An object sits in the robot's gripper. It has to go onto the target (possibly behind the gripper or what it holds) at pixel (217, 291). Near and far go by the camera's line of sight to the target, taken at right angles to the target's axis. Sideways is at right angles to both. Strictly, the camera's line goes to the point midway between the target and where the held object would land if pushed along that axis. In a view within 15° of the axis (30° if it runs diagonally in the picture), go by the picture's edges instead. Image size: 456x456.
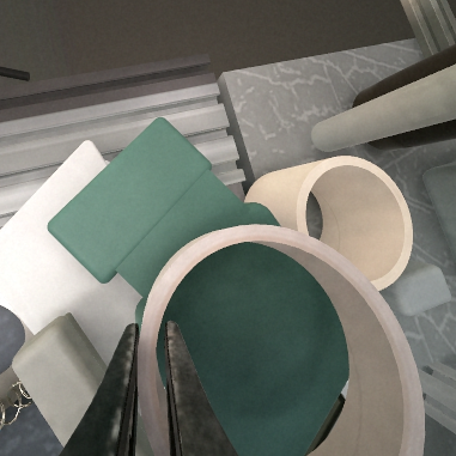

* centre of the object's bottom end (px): (250, 340)
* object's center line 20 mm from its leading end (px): (273, 364)
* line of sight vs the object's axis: 25°
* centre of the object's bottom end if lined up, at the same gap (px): (229, 302)
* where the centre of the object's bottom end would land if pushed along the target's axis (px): (236, 324)
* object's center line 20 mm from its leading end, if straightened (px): (282, 375)
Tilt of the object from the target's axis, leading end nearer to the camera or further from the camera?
further
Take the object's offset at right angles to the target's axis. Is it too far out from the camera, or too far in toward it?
Too far out from the camera, 16 mm.
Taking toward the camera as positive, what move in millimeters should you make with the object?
16 mm
